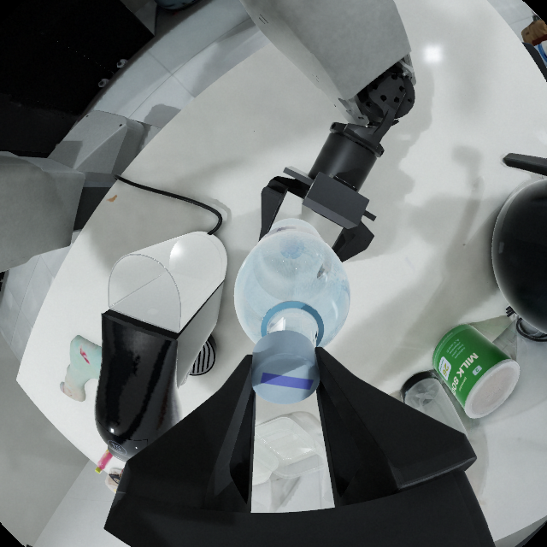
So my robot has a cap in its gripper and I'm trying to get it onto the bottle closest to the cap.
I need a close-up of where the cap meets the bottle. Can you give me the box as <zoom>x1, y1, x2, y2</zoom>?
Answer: <zoom>220, 280, 350, 410</zoom>
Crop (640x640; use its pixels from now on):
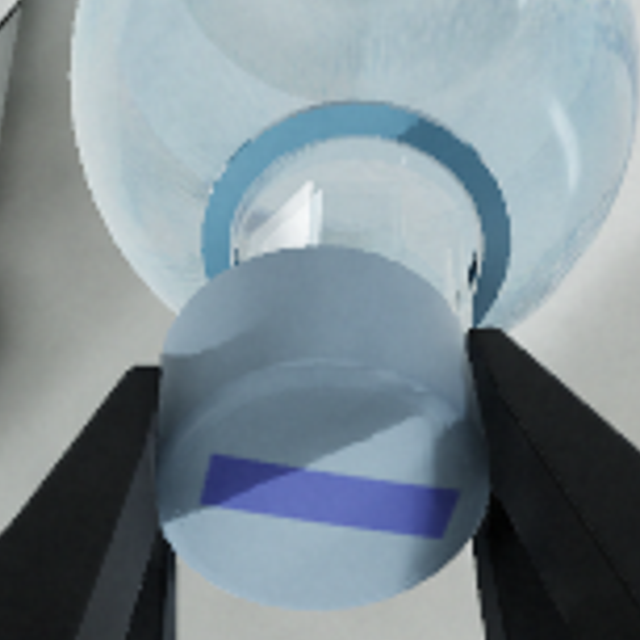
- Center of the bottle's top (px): (356, 345)
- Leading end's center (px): (314, 378)
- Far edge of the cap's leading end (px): (311, 494)
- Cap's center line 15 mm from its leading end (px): (322, 484)
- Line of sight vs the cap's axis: 36 degrees
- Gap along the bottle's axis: 2.1 mm
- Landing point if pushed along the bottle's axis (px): (315, 366)
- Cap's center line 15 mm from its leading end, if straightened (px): (308, 480)

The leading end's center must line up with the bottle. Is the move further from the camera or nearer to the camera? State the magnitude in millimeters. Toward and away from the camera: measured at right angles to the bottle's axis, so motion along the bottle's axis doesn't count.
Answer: Nearer, 2.4 mm
